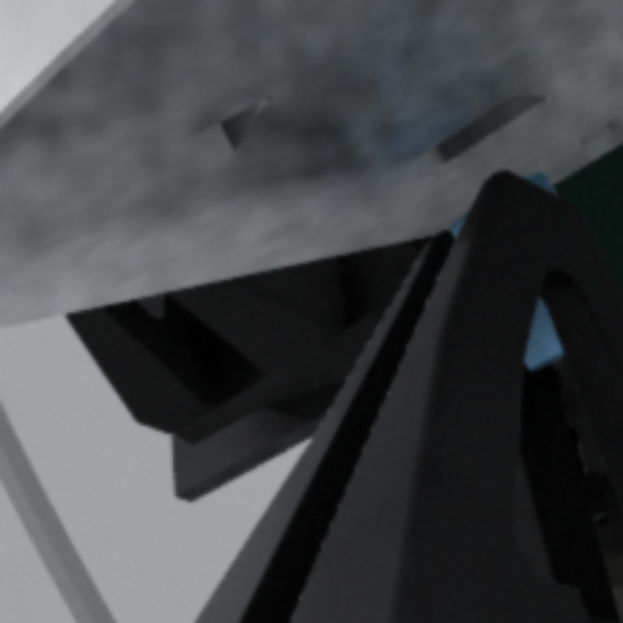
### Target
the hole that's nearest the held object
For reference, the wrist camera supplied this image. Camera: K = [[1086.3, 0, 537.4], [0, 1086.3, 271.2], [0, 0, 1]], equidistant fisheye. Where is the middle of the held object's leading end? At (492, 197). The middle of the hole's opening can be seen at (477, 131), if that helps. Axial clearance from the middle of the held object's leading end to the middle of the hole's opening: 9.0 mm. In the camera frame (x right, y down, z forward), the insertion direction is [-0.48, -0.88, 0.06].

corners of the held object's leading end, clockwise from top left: (443, 227), (497, 182), (542, 166), (487, 210)
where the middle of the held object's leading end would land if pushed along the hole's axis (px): (461, 141)
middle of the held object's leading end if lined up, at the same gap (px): (508, 187)

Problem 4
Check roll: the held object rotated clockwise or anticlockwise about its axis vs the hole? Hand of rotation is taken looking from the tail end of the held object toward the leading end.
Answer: anticlockwise

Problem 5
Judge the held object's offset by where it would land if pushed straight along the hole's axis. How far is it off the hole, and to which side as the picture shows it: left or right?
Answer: 2.6 mm to the left

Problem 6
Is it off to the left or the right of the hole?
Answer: left
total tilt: 1 degree
